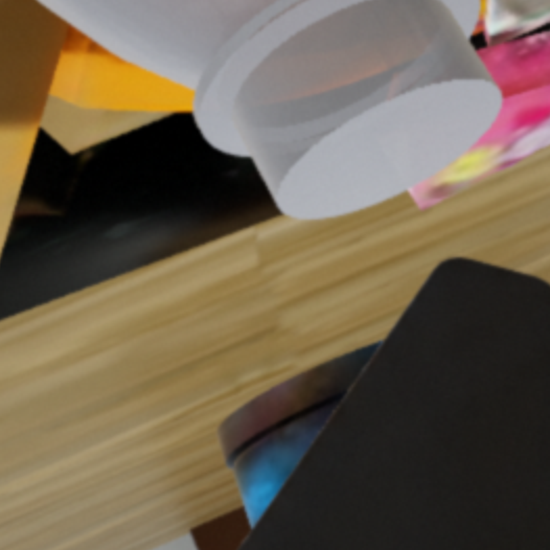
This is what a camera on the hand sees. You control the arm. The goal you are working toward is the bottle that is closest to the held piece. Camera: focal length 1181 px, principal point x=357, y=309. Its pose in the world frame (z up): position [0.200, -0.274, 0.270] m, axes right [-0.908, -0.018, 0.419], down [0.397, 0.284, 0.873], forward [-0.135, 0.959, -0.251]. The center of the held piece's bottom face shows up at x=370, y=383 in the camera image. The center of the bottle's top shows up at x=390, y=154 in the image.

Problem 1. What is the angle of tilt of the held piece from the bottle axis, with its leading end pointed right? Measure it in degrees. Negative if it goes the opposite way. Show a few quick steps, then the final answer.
Leading end at x=370, y=383
10 mm back along its center line: x=406, y=478
If it were straight, that would be at x=414, y=475
The difference has a component of 9.1 px left
At about 10.36 px/mm, that's 9.1 / 10.36 = 0.9 mm
Its tail end leans asin(0.9 / 10) = 5° that way, so its leading end points right
=> 5

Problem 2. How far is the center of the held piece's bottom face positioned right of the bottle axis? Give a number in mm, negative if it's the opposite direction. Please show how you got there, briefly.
Leading end at x=370, y=383, bottle at x=390, y=154
Gap along the axis ≈ 21.2 mm
Pushed straight on, it lands at x=284, y=200
Its miss has a component of 115.7 px left
Scale that way ≈ 9.66 px/mm
Offset = 115.7 / 9.66 = 12.0 mm
=> -12.0

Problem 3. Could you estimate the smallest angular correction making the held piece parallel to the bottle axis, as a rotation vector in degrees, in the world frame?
[0, -5, 0]

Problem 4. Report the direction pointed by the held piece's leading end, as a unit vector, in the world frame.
[-0.09, 0.01, -1.00]

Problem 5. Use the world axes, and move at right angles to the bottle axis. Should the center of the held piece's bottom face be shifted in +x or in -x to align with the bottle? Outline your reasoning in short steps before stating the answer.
Move right ≈ 12.0 mm, along [-0.98, -0.17, 0.00]
Move away from the camera ≈ 1.5 mm, along [-0.17, 0.98, 0.00]
x: 12.0 × -0.98 + 1.5 × -0.17 = -12.0 mm
=> -x

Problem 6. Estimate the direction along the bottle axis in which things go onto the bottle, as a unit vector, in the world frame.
[0.00, 0.00, -1.00]

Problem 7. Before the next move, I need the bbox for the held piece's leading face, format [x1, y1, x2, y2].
[216, 314, 523, 444]

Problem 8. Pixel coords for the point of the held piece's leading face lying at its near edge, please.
x=345, y=351

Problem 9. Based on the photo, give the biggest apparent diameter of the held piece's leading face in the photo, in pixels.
327 px

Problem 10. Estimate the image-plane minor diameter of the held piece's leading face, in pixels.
68 px

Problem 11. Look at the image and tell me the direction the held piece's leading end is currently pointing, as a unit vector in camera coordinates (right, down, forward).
[-0.33, -0.90, 0.27]

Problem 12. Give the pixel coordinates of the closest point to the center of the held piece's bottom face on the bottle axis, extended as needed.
x=480, y=333
